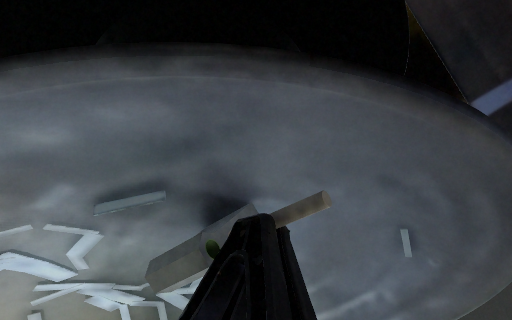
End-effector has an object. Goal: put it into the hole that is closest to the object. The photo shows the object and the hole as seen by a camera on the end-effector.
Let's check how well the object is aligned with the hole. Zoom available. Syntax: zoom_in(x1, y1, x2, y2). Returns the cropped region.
zoom_in(160, 160, 310, 310)
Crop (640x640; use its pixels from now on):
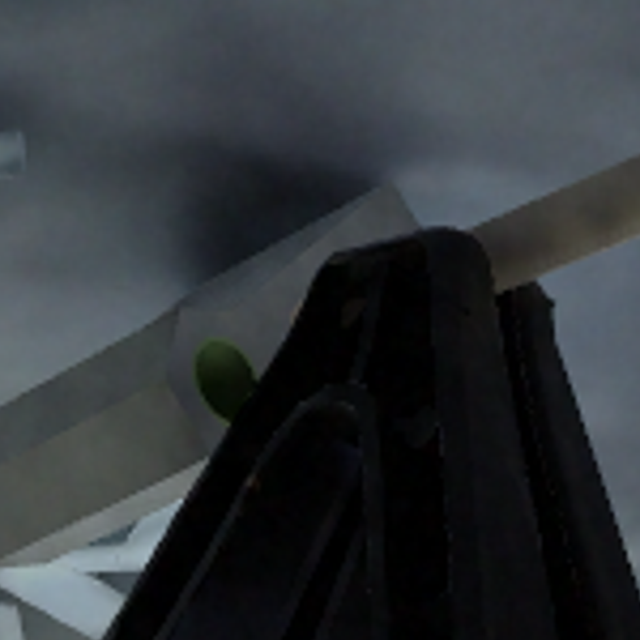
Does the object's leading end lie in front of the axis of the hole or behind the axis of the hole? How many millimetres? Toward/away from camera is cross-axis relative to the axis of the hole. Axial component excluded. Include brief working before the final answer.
Leading end at [311, 333], hole at [227, 381]
Gap along the axis ≈ 12.6 mm
Pushed straight in, it lands at [203, 389]
Its miss has a component of 25.4 px toward the viewer
Scale that way ≈ 7.89 px/mm
Offset = 25.4 / 7.89 = 3.2 mm
So: 3.2 mm in front
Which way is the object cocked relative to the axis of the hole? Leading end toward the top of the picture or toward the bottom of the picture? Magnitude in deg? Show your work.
Leading end at [311, 333]
30 mm back along its center line: [623, 201]
If it were straight, that would be at [612, 179]
The difference has a component of 24.5 px toward the bottom of the picture
At about 14.19 px/mm, that's 24.5 / 14.19 = 1.7 mm
Its tail end leans asin(1.7 / 30) = 3° that way, so its leading end points toward the top of the picture
So: 3 degrees up
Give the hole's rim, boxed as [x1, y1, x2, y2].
[196, 341, 257, 422]
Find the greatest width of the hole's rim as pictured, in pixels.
85
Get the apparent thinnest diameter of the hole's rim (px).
55
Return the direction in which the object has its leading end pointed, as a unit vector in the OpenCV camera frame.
[-0.77, 0.41, 0.49]
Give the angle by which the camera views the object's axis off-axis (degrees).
53
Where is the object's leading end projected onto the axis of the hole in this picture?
[334, 326]
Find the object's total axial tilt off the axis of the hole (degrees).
3
